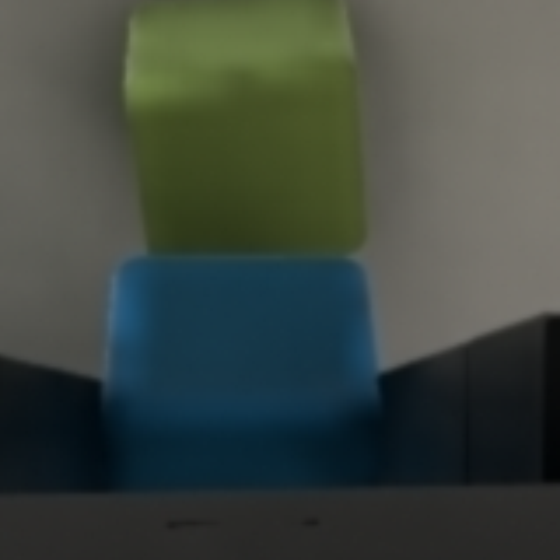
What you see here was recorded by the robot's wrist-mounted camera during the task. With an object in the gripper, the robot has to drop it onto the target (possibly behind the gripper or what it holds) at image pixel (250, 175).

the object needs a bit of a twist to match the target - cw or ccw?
ccw
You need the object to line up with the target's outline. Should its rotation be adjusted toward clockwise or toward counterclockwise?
It should be adjusted toward counterclockwise.
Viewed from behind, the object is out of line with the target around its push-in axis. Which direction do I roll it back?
Counterclockwise
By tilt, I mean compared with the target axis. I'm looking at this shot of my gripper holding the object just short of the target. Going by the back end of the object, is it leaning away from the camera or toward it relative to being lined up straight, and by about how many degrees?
Away from the camera, 5°
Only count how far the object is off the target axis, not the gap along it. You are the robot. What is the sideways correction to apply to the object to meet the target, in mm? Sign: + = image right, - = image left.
+2.0 mm
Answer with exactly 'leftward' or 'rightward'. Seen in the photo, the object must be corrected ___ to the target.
rightward
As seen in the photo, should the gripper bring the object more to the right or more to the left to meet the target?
It should bring it more to the right.
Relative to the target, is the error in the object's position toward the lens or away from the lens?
Away from the lens
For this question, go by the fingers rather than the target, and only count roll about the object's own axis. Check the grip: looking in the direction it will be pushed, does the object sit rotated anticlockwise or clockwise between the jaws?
It sits rotated clockwise between the jaws.
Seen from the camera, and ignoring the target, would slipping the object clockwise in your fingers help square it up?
No
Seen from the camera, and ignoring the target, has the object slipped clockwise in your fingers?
Yes
